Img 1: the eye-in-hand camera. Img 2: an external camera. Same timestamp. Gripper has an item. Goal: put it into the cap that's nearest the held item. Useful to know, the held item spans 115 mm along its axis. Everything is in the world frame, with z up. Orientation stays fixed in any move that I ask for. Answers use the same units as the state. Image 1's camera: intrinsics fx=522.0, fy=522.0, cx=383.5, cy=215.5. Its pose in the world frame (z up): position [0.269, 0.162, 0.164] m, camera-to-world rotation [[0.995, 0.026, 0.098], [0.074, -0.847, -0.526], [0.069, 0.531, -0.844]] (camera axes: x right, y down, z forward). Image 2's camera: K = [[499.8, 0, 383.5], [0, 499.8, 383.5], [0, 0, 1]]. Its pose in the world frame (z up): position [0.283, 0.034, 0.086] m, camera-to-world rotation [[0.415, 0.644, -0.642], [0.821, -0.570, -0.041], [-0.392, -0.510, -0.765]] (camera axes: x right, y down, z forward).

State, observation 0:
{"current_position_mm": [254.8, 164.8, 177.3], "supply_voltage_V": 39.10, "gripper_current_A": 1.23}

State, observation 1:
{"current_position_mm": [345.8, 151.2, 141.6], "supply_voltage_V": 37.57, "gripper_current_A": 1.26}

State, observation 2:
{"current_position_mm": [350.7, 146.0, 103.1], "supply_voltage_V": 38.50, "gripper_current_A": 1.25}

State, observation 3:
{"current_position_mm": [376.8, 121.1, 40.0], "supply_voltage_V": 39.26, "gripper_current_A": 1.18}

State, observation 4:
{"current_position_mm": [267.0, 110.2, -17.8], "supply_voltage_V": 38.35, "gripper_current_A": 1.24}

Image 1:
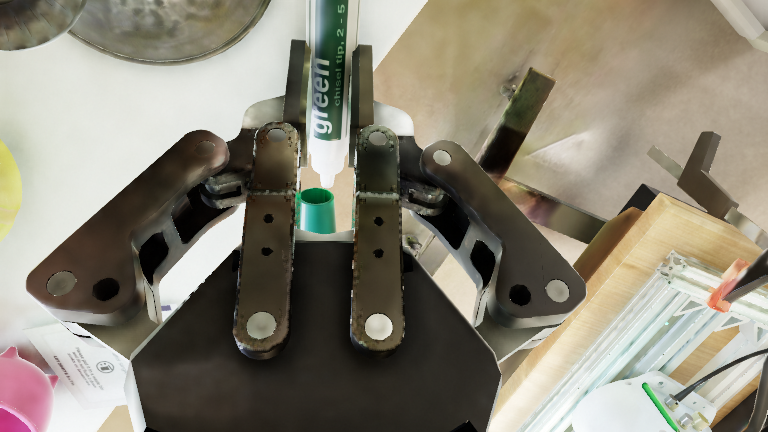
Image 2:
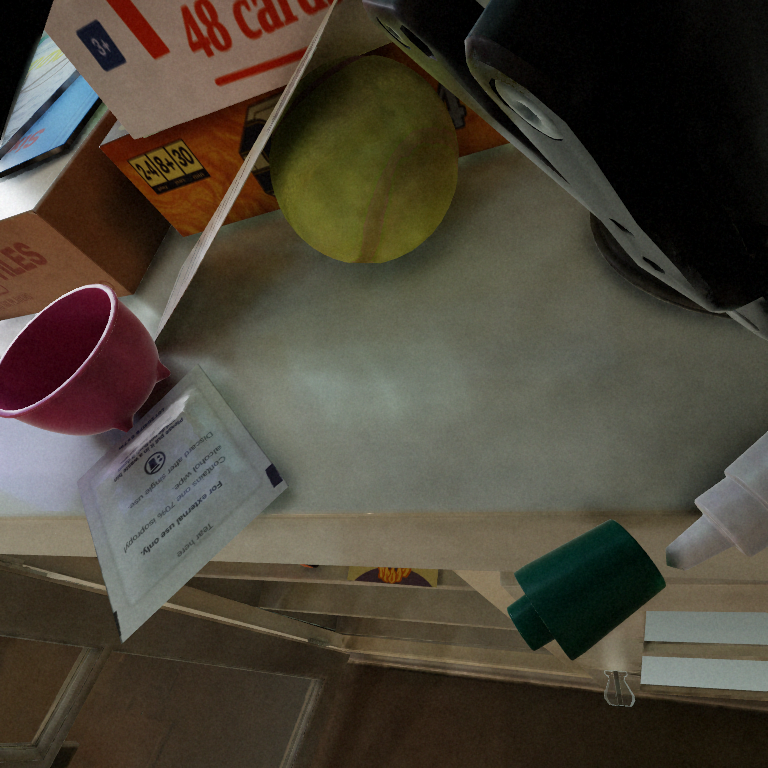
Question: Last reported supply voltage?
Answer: 38.35 V
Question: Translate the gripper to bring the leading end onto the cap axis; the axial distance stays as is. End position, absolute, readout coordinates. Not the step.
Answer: [262.5, 110.2, -15.8]
